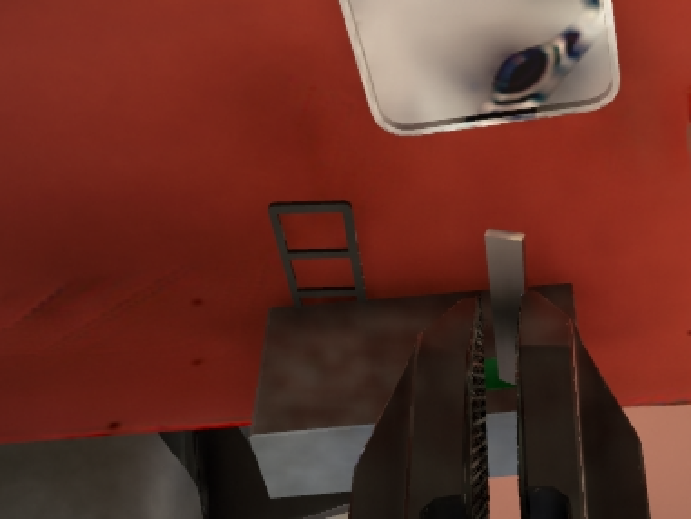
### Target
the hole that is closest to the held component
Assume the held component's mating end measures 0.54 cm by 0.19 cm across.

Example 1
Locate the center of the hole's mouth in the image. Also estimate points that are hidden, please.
[493, 374]

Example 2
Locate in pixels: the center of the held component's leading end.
[517, 384]

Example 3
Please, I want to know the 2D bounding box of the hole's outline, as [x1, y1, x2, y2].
[464, 357, 522, 390]

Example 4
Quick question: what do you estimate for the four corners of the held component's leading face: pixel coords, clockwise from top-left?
[505, 379], [531, 382], [529, 390], [502, 387]

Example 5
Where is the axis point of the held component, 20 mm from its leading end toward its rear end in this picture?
[511, 291]

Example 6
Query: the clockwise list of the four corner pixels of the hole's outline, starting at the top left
[464, 362], [520, 357], [522, 385], [465, 390]

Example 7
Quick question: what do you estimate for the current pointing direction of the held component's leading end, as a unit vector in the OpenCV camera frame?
[0.02, 0.85, 0.52]

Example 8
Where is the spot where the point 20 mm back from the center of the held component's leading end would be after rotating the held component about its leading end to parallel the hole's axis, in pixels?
[510, 305]

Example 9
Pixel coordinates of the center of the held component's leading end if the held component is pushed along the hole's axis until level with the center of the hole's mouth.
[518, 393]

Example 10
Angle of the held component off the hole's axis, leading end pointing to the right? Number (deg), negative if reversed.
-1

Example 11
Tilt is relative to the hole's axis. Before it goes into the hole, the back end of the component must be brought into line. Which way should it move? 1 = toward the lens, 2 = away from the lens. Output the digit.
1

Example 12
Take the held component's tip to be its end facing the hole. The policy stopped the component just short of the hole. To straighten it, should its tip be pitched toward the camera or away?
Its tip should be pitched away from the camera.

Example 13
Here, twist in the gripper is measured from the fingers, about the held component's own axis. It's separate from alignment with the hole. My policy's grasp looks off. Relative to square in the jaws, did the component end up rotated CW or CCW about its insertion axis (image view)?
CW

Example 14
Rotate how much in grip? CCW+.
+15°

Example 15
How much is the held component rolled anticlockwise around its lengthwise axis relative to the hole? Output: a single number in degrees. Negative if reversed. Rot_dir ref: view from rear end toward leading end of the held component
-16

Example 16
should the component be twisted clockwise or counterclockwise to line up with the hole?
counterclockwise

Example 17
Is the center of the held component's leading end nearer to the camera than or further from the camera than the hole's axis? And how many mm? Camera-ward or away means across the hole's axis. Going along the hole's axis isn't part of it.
nearer, 4.8 mm
